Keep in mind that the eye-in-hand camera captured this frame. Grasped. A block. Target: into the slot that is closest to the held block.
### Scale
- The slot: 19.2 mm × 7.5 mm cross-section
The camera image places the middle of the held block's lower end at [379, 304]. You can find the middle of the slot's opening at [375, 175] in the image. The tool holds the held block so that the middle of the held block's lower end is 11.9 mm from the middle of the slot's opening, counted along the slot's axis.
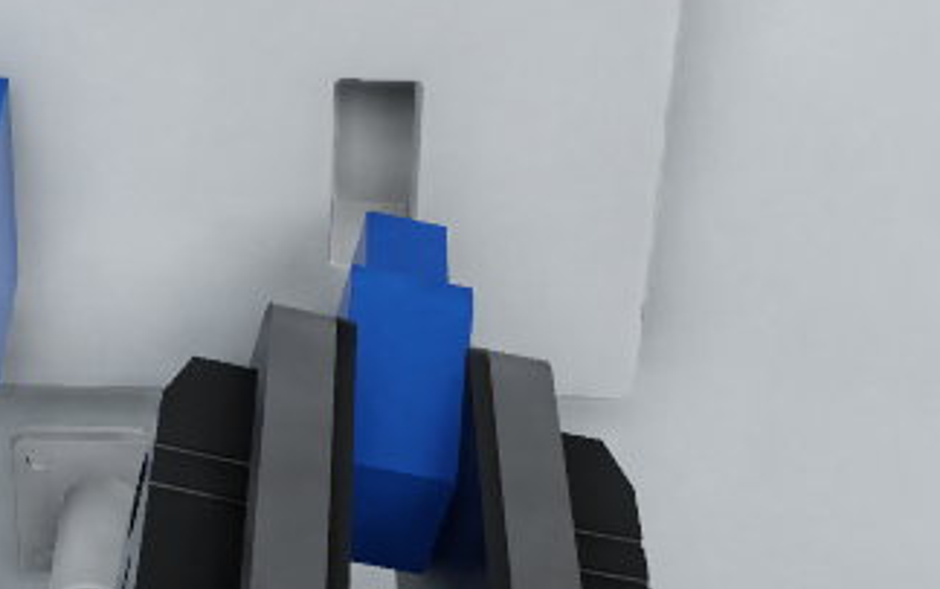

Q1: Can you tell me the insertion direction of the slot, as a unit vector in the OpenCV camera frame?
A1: [0.01, -0.53, 0.85]
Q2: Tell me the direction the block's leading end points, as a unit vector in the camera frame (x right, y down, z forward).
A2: [0.02, -0.54, 0.84]
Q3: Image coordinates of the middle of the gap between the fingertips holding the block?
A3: [377, 478]
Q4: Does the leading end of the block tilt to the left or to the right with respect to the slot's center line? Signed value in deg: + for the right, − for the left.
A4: +1
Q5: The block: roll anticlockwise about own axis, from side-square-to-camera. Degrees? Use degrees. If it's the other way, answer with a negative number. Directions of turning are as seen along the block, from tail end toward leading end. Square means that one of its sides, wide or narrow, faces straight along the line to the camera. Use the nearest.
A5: -14
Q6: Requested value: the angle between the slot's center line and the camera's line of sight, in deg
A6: 34
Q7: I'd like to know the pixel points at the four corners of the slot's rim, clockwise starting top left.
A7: [333, 82], [421, 82], [416, 265], [332, 264]
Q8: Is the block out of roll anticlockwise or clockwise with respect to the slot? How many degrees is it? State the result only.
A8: 13° clockwise
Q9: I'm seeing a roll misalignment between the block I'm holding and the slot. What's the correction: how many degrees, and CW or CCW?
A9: 13° CCW
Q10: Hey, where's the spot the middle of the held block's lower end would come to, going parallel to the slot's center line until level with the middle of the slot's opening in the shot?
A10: [378, 222]
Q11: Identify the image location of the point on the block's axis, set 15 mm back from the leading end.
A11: [380, 423]
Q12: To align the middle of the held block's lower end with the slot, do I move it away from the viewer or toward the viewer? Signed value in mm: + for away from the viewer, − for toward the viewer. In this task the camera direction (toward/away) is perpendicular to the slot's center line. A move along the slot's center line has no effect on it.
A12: -5
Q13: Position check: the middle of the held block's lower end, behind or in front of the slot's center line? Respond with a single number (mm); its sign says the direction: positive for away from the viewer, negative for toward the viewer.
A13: +5
